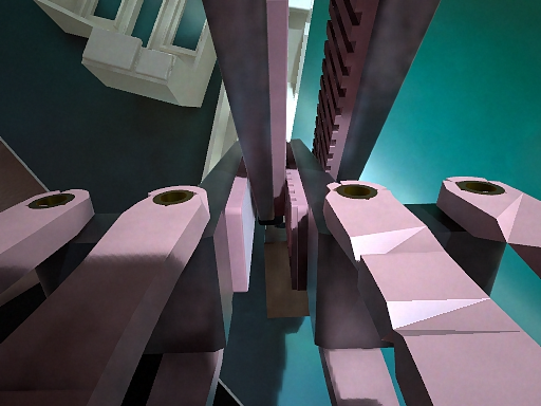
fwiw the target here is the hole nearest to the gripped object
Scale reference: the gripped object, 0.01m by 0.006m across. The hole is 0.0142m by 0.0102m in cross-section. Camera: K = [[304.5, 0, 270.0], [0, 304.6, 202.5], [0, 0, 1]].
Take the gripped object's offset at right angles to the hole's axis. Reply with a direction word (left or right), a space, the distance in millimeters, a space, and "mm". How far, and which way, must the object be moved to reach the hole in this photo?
right 9.2 mm

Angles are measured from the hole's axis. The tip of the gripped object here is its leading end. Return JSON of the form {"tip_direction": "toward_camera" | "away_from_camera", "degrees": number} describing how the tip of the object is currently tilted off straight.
{"tip_direction": "away_from_camera", "degrees": 7}
